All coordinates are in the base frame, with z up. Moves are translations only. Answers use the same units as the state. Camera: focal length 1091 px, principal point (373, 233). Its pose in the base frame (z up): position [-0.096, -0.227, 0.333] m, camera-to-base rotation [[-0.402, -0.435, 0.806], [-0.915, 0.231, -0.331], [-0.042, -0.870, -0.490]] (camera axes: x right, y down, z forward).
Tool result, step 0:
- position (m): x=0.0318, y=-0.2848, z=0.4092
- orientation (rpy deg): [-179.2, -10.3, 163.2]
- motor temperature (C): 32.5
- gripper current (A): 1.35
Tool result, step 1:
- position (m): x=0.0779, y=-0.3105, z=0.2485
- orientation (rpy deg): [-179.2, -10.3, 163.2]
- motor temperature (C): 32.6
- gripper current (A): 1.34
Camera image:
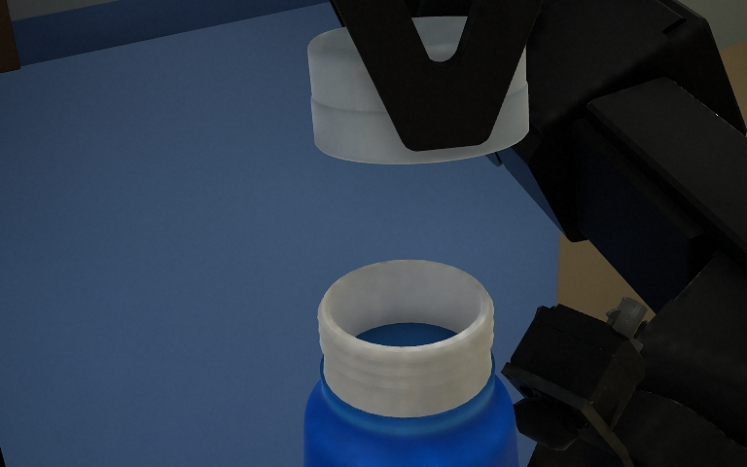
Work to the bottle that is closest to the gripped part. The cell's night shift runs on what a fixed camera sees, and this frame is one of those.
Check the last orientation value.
[-179.2, -10.3, 163.2]
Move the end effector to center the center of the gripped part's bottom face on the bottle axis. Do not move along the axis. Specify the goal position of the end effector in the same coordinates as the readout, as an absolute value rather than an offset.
x=0.0714, y=-0.3031, z=0.2485
